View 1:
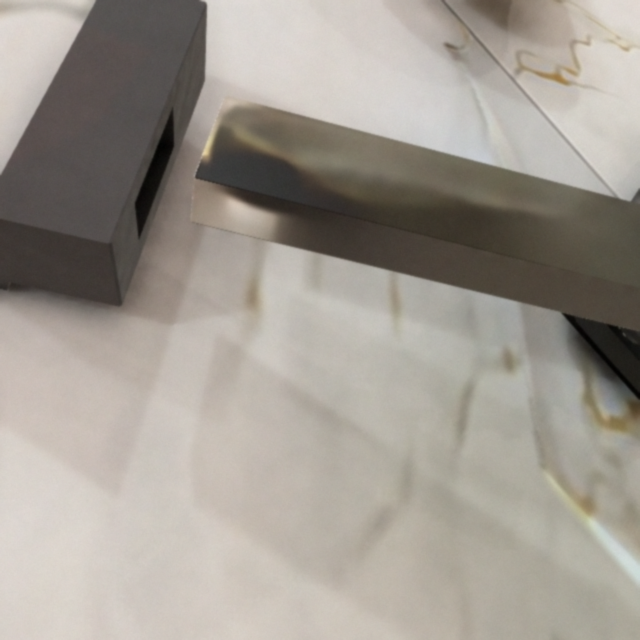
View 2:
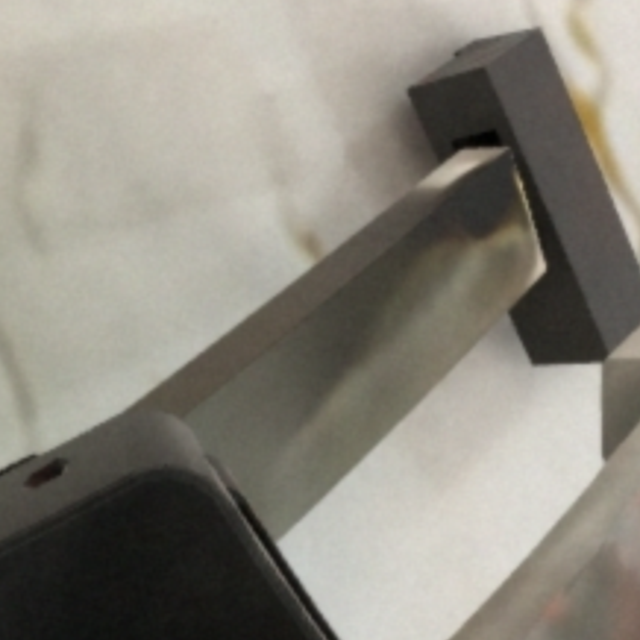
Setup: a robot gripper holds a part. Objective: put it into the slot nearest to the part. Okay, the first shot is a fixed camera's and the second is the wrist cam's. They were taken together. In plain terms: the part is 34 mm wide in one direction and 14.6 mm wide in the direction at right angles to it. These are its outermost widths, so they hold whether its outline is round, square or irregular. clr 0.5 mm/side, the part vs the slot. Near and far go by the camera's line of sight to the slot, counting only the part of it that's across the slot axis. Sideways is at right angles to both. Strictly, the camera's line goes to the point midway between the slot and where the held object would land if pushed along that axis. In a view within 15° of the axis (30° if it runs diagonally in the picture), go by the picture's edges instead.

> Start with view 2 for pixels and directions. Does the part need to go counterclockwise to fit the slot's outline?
Yes

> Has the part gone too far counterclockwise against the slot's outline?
No

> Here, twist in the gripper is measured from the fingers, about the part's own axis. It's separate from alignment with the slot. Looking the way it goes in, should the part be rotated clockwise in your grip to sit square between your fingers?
No

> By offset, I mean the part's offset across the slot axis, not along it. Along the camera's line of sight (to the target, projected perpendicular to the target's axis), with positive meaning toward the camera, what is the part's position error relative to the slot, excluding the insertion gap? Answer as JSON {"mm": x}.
{"mm": 11.4}

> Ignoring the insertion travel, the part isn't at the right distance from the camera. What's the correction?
Move it farther from the camera.
